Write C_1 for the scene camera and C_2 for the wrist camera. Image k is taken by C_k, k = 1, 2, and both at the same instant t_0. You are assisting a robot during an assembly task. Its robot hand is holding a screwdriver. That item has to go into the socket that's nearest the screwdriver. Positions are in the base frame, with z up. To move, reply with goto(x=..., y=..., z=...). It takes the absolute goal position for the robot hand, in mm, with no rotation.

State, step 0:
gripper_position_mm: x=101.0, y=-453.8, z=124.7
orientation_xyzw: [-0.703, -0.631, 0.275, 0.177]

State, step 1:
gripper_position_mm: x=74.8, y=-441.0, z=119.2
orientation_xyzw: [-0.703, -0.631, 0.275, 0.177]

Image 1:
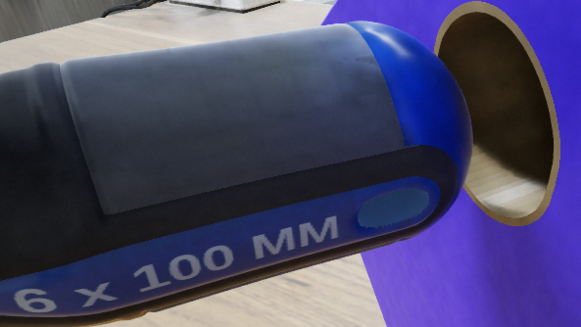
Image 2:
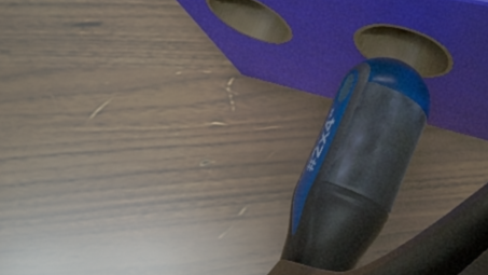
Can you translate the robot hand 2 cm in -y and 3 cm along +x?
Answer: goto(x=104.8, y=-461.0, z=119.2)
